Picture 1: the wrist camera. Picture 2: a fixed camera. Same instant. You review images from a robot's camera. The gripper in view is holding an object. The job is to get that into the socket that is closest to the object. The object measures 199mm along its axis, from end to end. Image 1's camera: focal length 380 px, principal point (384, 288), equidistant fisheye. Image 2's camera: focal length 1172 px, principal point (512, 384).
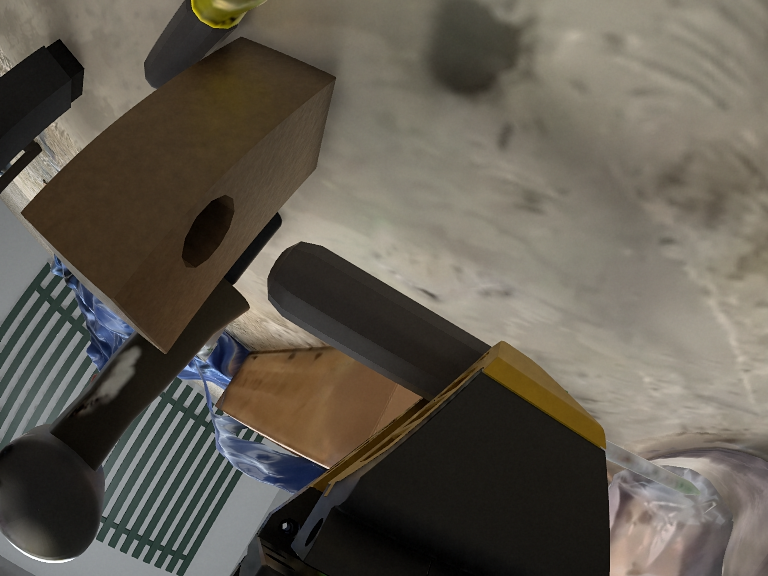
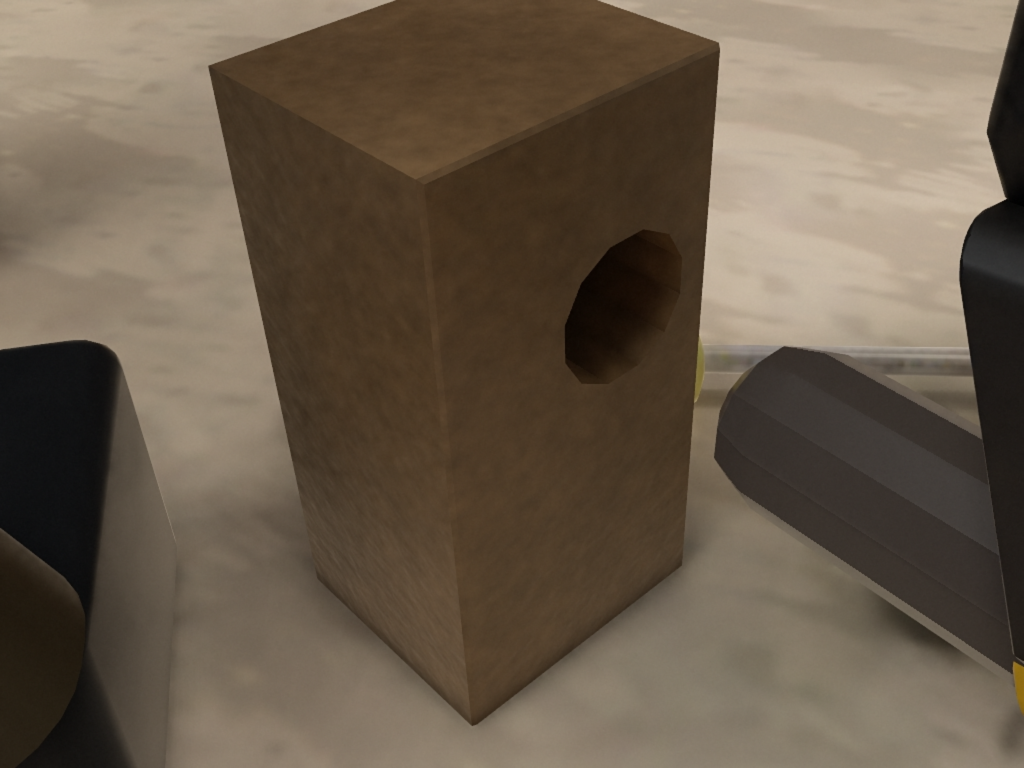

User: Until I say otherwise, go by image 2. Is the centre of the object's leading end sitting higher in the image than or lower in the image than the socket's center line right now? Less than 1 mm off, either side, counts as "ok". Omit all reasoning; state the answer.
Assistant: lower

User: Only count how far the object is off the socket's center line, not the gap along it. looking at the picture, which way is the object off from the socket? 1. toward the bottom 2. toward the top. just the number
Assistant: 1

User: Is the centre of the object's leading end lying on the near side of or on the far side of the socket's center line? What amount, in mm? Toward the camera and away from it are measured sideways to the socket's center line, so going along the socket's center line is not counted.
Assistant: 1.5 mm to the far side

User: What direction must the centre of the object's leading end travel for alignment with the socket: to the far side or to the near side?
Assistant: near side
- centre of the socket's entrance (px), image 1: (209, 232)
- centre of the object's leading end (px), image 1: (277, 265)
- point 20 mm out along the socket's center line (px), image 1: (261, 265)
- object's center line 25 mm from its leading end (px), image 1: (350, 308)
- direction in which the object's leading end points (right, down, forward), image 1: [-0.86, -0.50, -0.03]
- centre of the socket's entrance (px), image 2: (625, 309)
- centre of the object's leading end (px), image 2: (744, 401)
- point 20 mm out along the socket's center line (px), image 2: (730, 368)
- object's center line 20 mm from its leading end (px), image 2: (868, 473)
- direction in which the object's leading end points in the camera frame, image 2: [-0.67, -0.45, 0.59]
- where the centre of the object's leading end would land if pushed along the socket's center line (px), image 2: (620, 329)
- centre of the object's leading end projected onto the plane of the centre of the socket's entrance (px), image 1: (216, 226)
